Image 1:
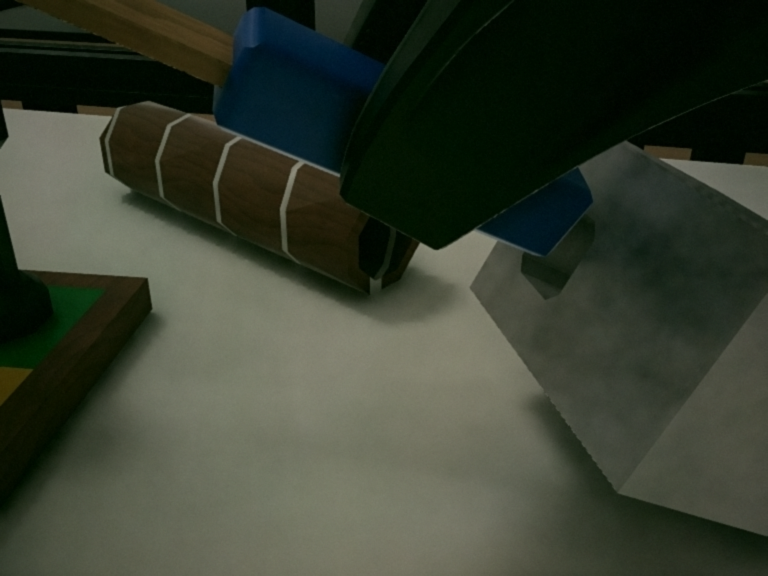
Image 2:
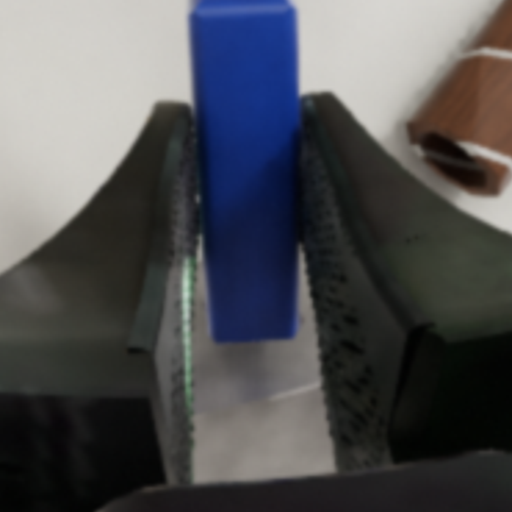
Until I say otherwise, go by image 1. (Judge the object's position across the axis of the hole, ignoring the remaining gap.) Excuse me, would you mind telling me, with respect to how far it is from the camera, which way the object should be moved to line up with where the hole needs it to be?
Farther from the camera
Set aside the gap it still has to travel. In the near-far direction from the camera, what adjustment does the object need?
Move it farther from the camera.
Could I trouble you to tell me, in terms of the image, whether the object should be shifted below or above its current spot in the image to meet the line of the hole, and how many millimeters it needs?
Below, 7.0 mm
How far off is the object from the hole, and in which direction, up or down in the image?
7.0 mm up
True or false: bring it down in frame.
True
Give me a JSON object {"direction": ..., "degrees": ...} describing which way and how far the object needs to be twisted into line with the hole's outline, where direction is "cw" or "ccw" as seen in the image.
{"direction": "ccw", "degrees": 16}
